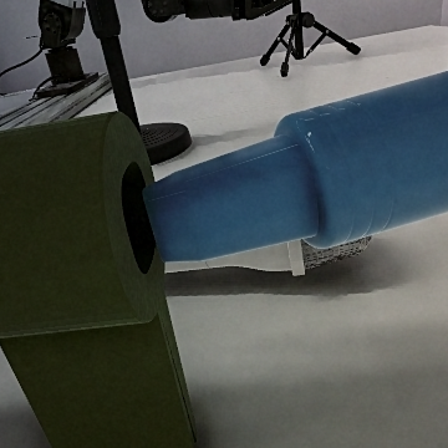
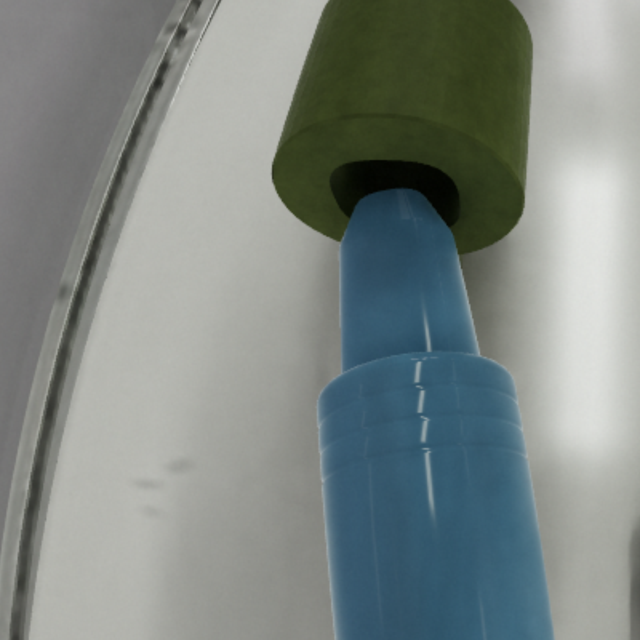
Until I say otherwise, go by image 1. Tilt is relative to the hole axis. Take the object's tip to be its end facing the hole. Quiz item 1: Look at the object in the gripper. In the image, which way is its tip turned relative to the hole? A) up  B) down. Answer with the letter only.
B
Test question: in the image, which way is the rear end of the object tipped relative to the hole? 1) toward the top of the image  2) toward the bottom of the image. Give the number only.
1
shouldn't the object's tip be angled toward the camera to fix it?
no
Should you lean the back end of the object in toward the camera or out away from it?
toward
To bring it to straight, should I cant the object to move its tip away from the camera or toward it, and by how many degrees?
Tip away from the camera, 12°
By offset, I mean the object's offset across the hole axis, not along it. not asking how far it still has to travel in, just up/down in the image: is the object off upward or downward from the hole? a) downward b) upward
a
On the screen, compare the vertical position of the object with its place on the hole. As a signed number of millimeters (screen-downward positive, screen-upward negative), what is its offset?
+2.5 mm
